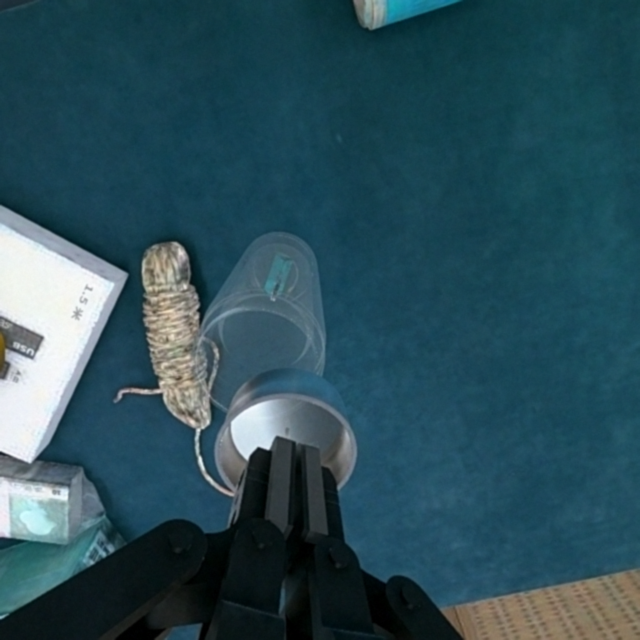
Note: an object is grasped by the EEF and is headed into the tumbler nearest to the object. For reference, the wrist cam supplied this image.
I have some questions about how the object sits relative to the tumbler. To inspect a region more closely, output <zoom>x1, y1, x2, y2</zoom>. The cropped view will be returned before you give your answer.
<zoom>170, 200, 510, 540</zoom>
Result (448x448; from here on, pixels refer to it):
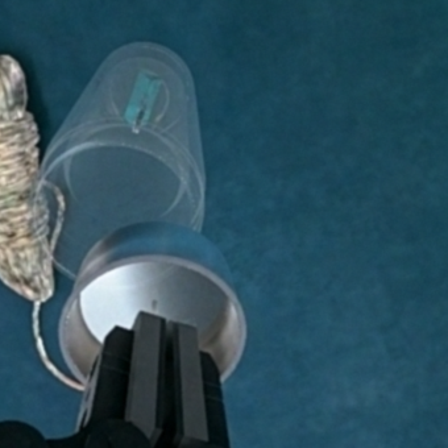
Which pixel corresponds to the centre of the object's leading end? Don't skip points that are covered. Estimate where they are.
(155, 290)
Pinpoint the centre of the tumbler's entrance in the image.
(115, 218)
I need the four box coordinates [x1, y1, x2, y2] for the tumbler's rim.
[37, 147, 191, 283]
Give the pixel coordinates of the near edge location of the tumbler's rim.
(124, 146)
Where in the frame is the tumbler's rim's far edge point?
(107, 283)
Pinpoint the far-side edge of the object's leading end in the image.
(145, 352)
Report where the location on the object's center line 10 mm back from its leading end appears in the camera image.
(154, 310)
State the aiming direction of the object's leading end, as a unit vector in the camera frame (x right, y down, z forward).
[-0.05, -0.36, 0.93]
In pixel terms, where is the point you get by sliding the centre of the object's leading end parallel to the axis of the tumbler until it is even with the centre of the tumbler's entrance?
(158, 238)
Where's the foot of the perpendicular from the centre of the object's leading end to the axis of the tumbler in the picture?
(104, 267)
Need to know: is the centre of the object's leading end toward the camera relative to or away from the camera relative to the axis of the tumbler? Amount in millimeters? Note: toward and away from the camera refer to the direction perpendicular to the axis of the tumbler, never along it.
away, 6 mm
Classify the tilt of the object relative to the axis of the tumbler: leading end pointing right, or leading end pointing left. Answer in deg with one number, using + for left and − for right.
1
